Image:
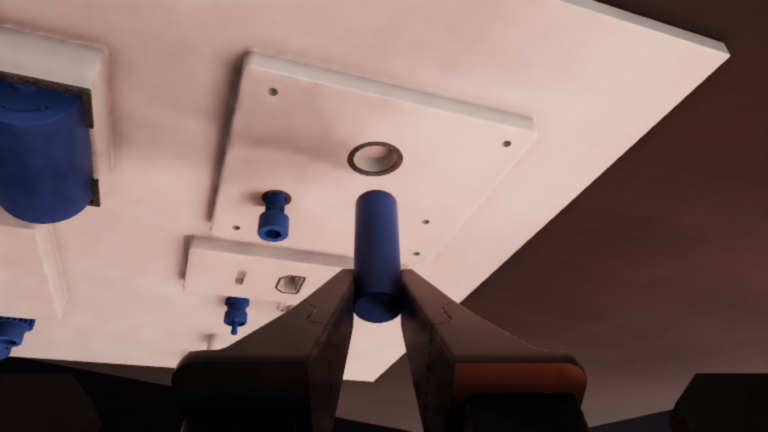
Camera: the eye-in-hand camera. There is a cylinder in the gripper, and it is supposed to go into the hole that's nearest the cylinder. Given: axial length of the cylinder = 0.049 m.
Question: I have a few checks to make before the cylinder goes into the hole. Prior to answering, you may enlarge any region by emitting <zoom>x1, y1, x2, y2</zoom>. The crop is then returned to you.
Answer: <zoom>220, 90, 540, 410</zoom>
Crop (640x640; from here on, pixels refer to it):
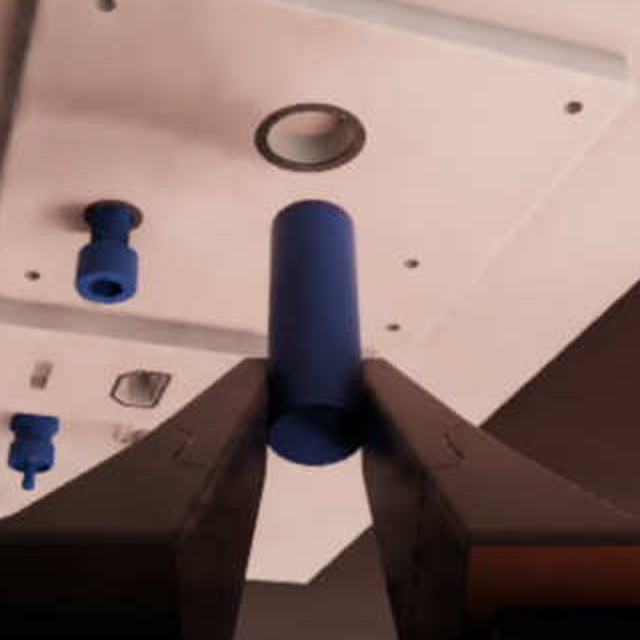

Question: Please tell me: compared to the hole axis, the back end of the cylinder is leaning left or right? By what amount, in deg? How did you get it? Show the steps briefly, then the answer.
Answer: Leading end at (312, 229)
30 mm back along its center line: (313, 347)
If it were straight, that would be at (318, 370)
The difference has a component of 3.7 px left
At about 5.78 px/mm, that's 3.7 / 5.78 = 0.6 mm
Its back end leans asin(0.6 / 30) = 1° that way, so its leading end points right
Answer: 1° left

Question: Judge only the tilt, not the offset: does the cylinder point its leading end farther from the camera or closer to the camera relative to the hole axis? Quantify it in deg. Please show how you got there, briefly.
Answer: If it were straight, the cylinder would be seen about 56° from end-on
It's seen about 42° from end-on
Its back end leans 56 - 42 = 14° closer to the camera, so its leading end points farther from the camera
Answer: 14° farther

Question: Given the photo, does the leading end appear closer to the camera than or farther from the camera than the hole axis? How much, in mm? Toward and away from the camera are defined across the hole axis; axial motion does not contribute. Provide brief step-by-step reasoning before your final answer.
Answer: Leading end at (312, 229), hole at (310, 139)
Gap along the axis ≈ 19.9 mm
Pushed straight in, it lands at (309, 146)
Its miss has a component of 7.2 px farther from the camera
Scale that way ≈ 3.15 px/mm
Offset = 7.2 / 3.15 = 2.3 mm
Answer: 2.3 mm farther
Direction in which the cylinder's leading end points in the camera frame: [-0.01, -0.69, 0.72]
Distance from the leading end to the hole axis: 2.3 mm
